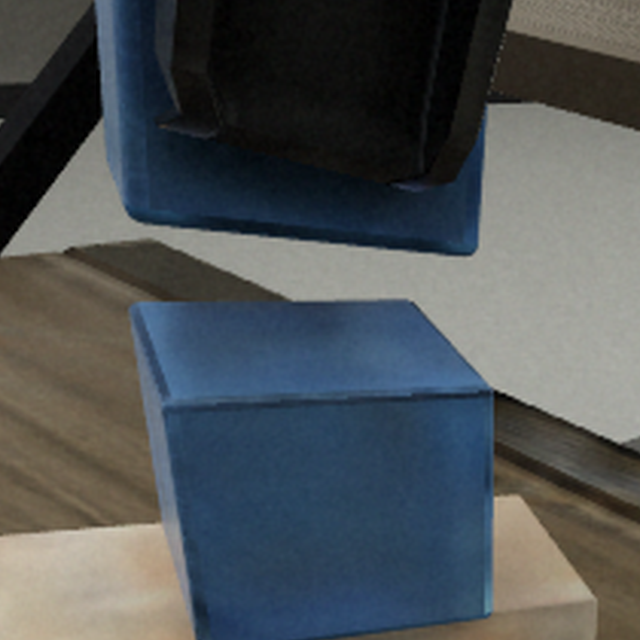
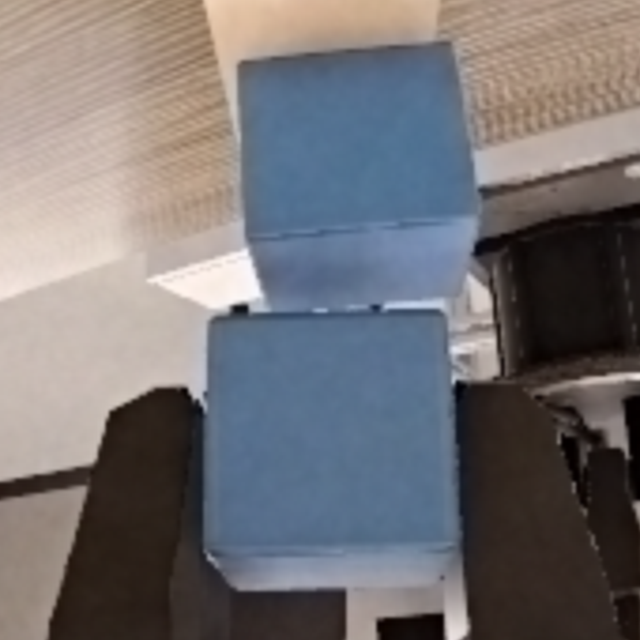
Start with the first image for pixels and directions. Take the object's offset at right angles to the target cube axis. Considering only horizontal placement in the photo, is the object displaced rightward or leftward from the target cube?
It's displaced leftward.
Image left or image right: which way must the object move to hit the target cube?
Image right
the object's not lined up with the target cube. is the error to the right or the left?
to the left
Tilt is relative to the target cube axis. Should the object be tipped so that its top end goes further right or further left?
left
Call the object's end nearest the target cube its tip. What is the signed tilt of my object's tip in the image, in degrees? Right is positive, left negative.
-5°
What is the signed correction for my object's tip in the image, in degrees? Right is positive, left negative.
5°
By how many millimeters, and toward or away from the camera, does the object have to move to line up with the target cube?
5.7 mm toward the camera.
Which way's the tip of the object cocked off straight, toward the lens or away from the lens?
Toward
